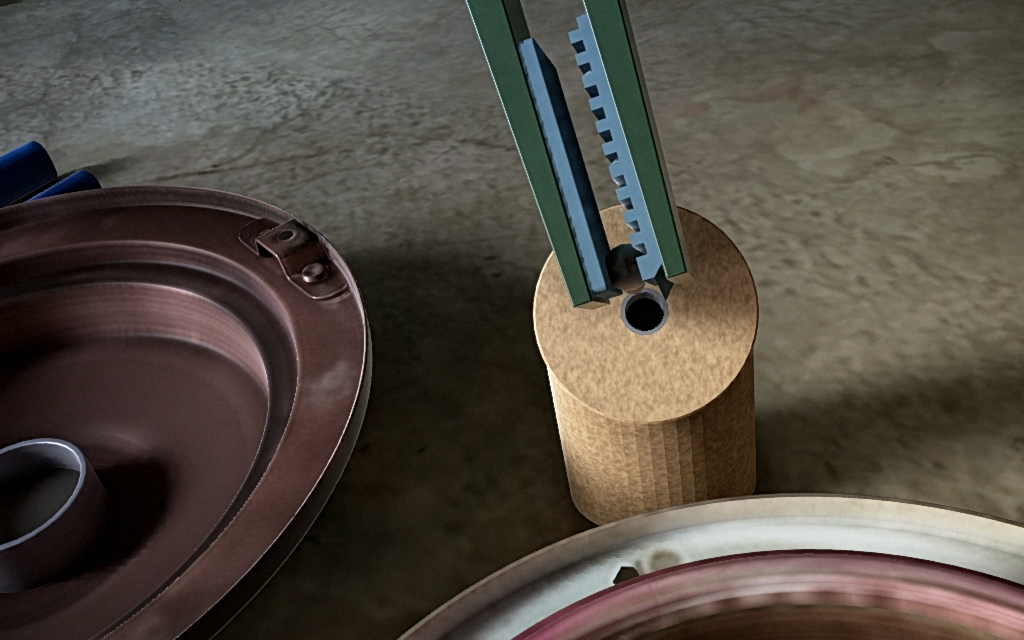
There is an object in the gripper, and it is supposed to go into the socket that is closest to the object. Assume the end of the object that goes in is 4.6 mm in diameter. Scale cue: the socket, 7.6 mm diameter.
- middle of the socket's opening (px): [644, 311]
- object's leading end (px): [633, 282]
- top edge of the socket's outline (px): [644, 291]
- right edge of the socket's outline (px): [664, 311]
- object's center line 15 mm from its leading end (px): [626, 265]
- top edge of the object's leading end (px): [633, 270]
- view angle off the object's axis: 12°
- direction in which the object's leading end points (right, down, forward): [0.18, 0.17, 0.97]
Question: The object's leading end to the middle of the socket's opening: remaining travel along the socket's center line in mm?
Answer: Unclear from nearly end-on: roughly 0 to 19 mm. A look from the side would settle it.
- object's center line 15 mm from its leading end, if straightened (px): [631, 271]
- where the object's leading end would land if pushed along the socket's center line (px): [634, 289]
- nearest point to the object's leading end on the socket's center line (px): [644, 305]
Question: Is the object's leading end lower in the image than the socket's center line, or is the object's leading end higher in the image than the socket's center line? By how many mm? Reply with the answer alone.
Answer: higher, 4.3 mm
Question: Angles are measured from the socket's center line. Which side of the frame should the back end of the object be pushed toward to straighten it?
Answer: Right
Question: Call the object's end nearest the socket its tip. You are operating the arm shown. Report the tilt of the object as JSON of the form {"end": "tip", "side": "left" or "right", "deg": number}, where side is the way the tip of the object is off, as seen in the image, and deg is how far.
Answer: {"end": "tip", "side": "right", "deg": 3}
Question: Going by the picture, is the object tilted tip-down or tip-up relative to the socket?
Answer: tip-down
